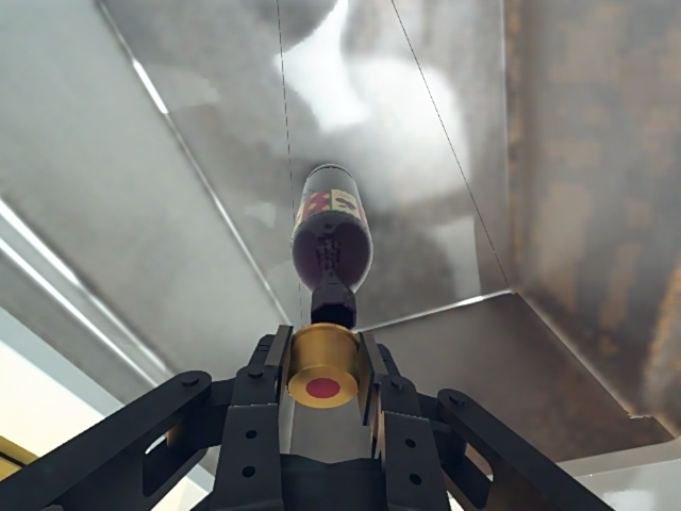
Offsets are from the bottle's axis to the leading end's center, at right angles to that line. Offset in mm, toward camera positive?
2.9 mm
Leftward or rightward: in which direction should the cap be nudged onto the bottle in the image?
Rightward
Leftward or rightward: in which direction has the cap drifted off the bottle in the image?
Leftward
